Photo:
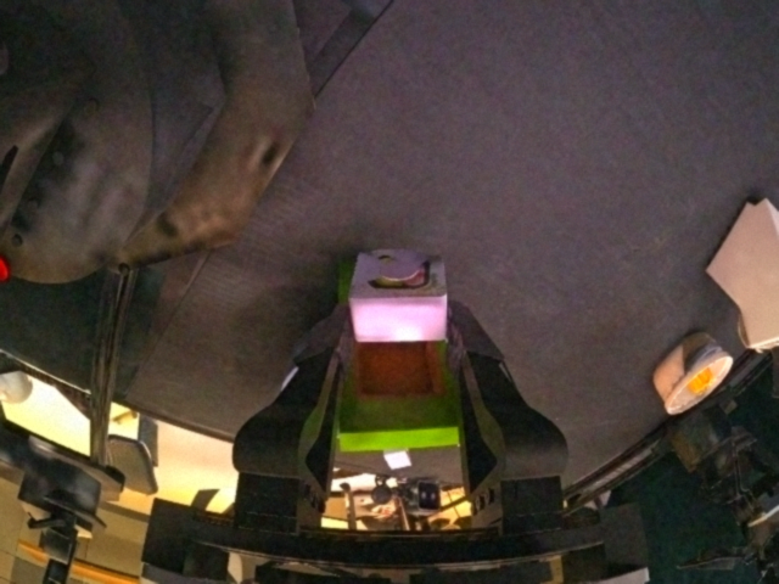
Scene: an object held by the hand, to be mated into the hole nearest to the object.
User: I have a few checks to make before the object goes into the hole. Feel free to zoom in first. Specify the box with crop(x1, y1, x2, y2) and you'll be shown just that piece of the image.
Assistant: crop(260, 250, 480, 470)
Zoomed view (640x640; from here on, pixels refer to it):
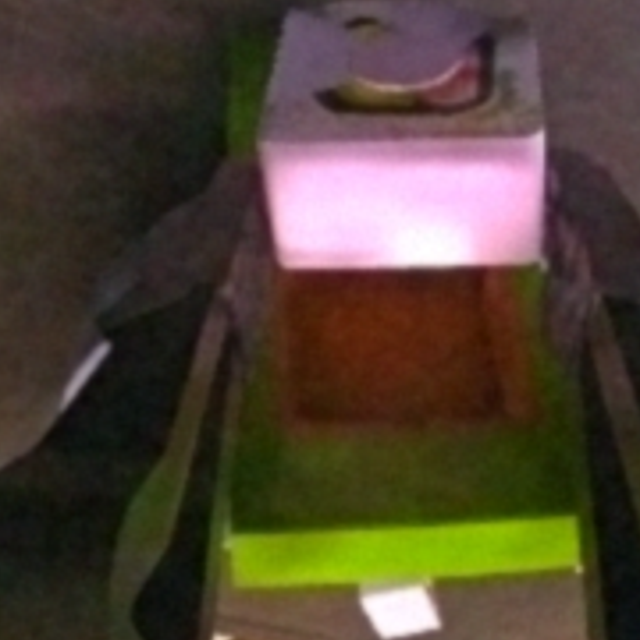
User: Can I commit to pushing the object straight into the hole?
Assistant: Not yet. Swing the object's tail end 8.6° right and 3.0° towards the camera, pivoting on its leading end. Roll it 9.2° counterclockwise, as seen from its tail end. Move the object 0.7 mm right. Then push it straight in.
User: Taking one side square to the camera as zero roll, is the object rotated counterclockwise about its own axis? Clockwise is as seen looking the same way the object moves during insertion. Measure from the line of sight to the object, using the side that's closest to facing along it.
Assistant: no
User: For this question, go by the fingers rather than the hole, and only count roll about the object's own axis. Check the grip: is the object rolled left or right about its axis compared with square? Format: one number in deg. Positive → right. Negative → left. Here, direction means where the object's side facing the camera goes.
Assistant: -3.2
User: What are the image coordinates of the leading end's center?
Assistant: (413, 182)
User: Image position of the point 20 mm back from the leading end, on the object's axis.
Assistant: (405, 71)
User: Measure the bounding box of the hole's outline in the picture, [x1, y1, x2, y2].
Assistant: [281, 239, 530, 424]
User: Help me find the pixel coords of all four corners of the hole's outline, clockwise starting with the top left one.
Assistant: (281, 244), (489, 239), (530, 413), (292, 424)
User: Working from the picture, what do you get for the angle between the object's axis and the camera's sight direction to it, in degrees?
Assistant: 52.0°
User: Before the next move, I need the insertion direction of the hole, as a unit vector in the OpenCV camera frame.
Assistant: [-0.07, 0.78, 0.63]
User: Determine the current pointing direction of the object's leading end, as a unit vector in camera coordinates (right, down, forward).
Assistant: [0.07, 0.82, 0.57]
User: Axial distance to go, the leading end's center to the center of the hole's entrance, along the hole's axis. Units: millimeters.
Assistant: 33.1 mm
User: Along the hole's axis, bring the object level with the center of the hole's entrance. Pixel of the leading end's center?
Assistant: (395, 325)
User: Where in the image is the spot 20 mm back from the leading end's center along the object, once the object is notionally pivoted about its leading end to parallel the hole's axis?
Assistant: (425, 77)
